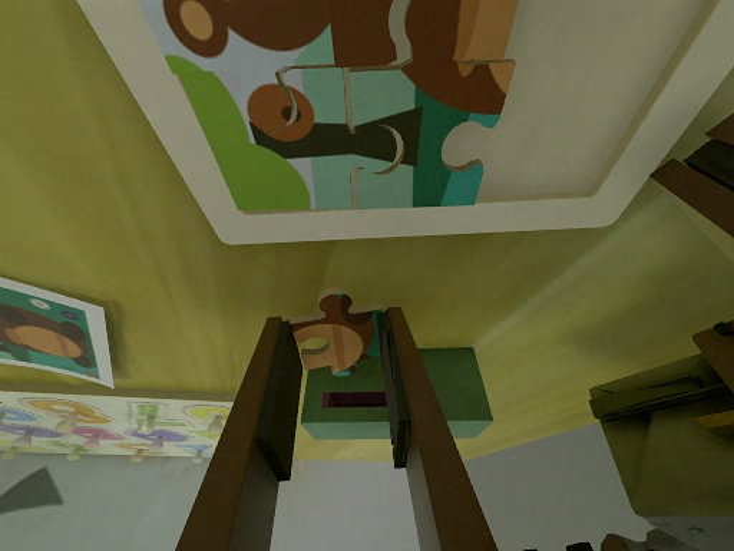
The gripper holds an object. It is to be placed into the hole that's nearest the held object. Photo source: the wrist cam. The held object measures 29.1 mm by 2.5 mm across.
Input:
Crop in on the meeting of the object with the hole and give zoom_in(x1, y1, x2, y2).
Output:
zoom_in(250, 240, 430, 420)
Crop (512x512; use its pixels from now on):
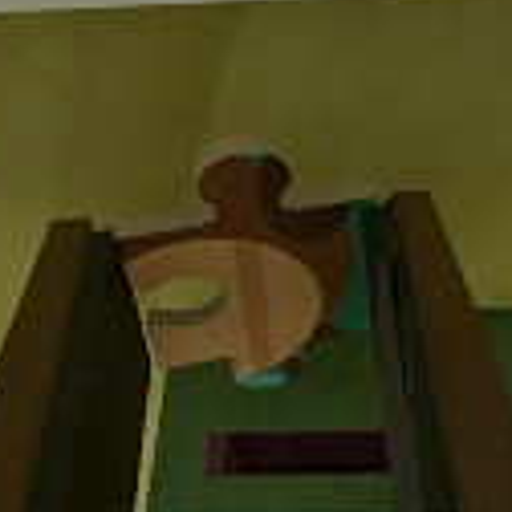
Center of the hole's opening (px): (327, 452)
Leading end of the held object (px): (270, 377)
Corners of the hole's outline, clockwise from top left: (226, 434), (428, 431), (431, 470), (223, 473)
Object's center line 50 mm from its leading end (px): (239, 144)
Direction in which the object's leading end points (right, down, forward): [0.01, 0.72, 0.69]
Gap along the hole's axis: 17.0 mm
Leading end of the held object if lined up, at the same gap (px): (319, 412)
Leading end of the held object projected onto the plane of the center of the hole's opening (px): (282, 419)

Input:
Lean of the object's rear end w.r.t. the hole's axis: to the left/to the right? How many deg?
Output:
Right, 3.8°

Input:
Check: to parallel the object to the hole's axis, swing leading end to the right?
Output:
Yes

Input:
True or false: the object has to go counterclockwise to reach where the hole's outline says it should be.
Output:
False.

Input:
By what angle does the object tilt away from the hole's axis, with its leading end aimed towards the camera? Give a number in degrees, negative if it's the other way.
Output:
3.7

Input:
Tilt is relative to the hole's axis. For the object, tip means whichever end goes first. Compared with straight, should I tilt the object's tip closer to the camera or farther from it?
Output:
Farther from the camera.

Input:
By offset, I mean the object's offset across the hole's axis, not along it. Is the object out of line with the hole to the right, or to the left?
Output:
left

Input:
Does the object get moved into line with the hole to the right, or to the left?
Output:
right

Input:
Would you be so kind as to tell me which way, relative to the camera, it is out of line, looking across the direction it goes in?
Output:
Away from the camera

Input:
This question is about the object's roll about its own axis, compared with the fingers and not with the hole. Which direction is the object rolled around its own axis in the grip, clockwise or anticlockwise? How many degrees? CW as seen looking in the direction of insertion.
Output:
Anticlockwise, 6.2°
